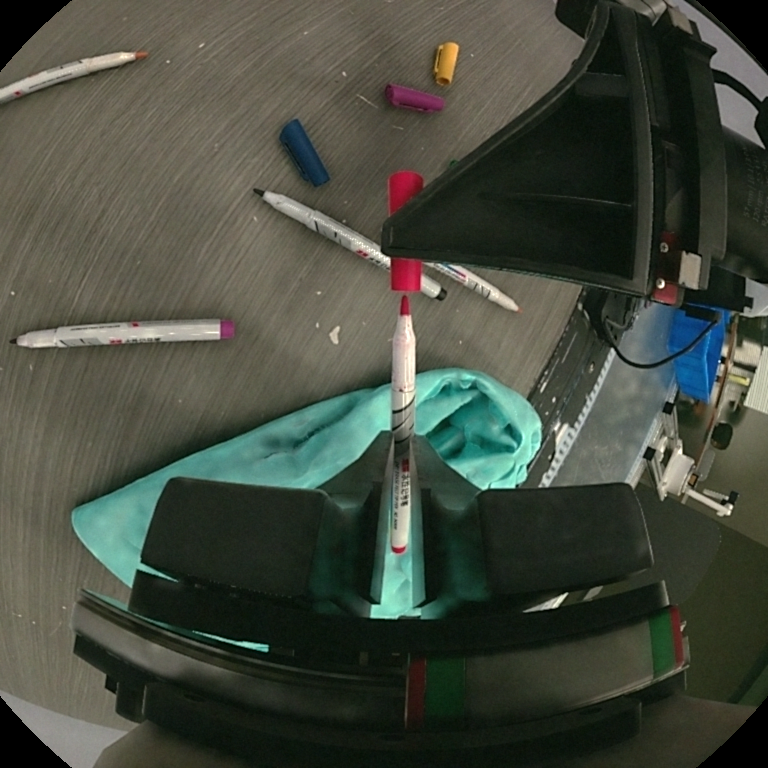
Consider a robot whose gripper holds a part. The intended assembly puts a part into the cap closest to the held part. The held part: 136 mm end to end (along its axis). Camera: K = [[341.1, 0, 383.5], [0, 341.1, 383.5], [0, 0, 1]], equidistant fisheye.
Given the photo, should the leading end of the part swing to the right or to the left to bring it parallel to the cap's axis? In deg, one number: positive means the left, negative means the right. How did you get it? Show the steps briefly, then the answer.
Leading end at (404, 295)
50 mm back along its center line: (402, 417)
If it were straight, that would be at (402, 423)
The difference has a component of 0.5 px to the left
At about 2.48 px/mm, that's 0.5 / 2.48 = 0.2 mm
Its rear end leans asin(0.2 / 50) = 0° that way
Answer: 0

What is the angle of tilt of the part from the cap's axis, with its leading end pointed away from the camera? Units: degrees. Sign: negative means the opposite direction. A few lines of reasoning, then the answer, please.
Leading end at (404, 295)
50 mm back along its center line: (402, 417)
If it were straight, that would be at (402, 423)
The difference has a component of 4.9 px further from the camera
At about 1.08 px/mm, that's 4.9 / 1.08 = 4.5 mm
Its rear end leans asin(4.5 / 50) = 5° that way, so its leading end points nearer to the camera
Answer: -5
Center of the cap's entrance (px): (405, 290)
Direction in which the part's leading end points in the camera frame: [0.00, -0.91, -0.42]
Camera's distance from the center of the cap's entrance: 12.2 cm
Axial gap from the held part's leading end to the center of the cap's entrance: 1.7 mm
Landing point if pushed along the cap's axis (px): (404, 290)
